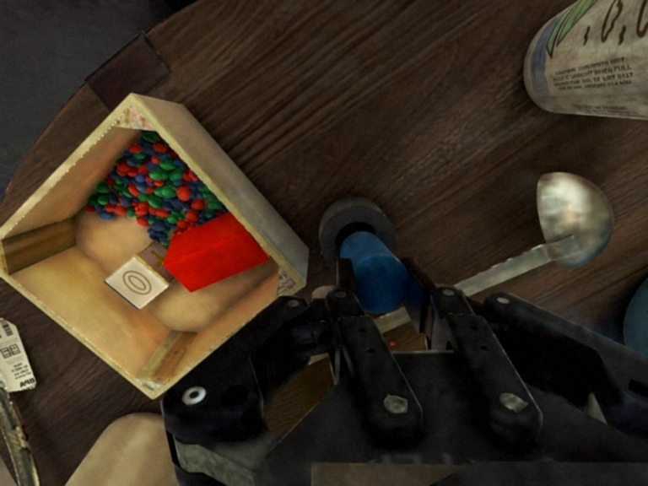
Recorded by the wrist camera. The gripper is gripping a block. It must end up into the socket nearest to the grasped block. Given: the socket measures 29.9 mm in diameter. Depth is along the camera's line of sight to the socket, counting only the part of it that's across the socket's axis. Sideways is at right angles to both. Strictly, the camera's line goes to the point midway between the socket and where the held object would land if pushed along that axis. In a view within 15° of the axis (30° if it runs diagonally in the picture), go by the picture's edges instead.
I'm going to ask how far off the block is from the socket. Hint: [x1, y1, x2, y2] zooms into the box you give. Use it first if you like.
[290, 210, 410, 330]
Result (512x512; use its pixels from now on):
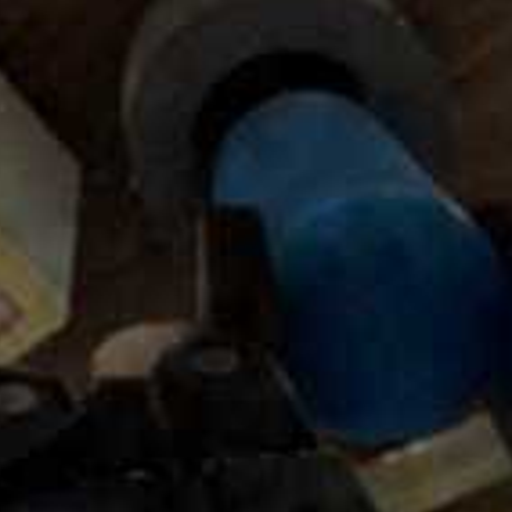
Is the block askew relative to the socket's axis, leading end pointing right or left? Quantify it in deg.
Left, 3°
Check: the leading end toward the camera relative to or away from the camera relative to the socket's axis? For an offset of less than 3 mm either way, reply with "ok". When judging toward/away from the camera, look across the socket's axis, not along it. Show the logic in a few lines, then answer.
Leading end at [305, 182], socket at [288, 144]
Gap along the axis ≈ 1.6 mm
Pushed straight in, it lands at [304, 179]
Its miss has a component of 37.5 px away from the camera
Scale that way ≈ 6.11 px/mm
Offset = 37.5 / 6.11 = 6.1 mm
Answer: Away
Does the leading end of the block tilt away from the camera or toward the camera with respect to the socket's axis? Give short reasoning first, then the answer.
Leading end at [305, 182]
50 mm back along its center line: [366, 291]
If it were straight, that would be at [357, 328]
The difference has a component of 31.4 px toward the camera
At about 7.63 px/mm, that's 31.4 / 7.63 = 4.1 mm
Its back end leans asin(4.1 / 50) = 5° that way, so its leading end points away from the camera
Answer: Away
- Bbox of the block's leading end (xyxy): [211, 89, 398, 273]
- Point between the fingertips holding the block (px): [356, 277]
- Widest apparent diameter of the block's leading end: 190 px
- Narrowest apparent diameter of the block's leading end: 181 px
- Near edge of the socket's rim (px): [257, 55]
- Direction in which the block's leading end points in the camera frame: [-0.03, -0.23, 0.97]
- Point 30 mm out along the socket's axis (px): [314, 217]
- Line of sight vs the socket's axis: 20°
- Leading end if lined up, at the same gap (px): [290, 148]
